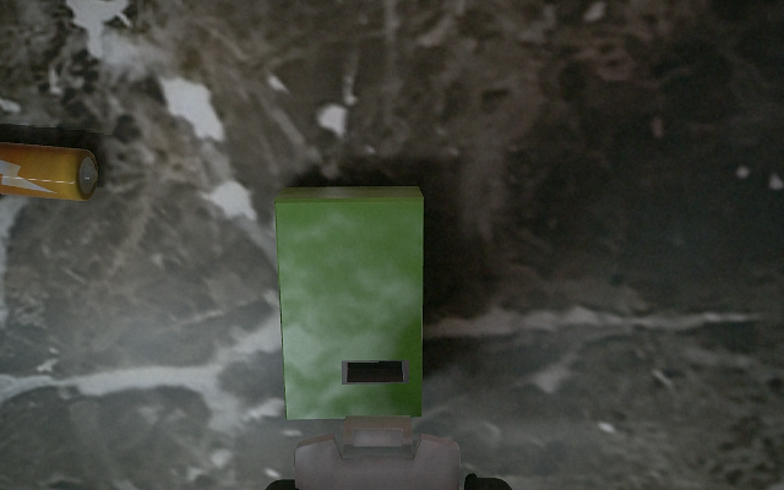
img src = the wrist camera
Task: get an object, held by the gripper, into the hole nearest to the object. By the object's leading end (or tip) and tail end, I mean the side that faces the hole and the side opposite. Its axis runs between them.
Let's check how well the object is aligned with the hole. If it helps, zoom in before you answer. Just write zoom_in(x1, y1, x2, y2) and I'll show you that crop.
zoom_in(260, 270, 480, 490)
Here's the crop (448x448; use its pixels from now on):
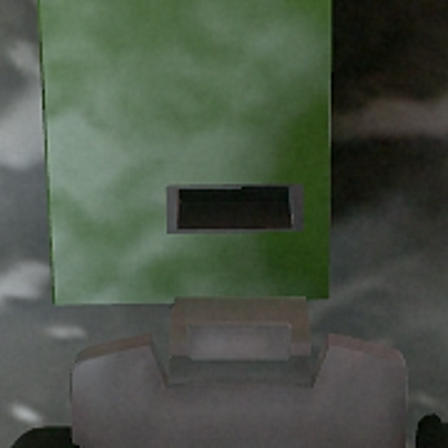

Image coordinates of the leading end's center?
[240, 302]

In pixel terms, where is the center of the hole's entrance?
[234, 208]

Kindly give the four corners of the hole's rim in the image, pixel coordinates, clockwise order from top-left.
[176, 189], [292, 187], [292, 228], [177, 230]

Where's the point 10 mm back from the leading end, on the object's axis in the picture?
[239, 371]

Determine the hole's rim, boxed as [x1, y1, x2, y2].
[176, 187, 292, 230]

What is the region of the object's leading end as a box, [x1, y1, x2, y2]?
[174, 291, 305, 314]

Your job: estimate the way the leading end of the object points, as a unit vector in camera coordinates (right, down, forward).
[-0.02, -0.23, 0.97]

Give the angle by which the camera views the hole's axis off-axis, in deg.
26

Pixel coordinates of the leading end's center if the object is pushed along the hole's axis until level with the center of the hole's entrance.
[238, 182]

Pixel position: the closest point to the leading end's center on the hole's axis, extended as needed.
[235, 334]

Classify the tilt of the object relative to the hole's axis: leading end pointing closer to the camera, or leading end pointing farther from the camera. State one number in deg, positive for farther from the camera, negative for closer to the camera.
1

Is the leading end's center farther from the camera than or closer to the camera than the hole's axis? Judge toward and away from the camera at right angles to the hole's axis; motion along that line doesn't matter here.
Closer

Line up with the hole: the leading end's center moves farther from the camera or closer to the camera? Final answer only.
Farther

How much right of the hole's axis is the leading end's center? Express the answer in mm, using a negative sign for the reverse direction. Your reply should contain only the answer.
0
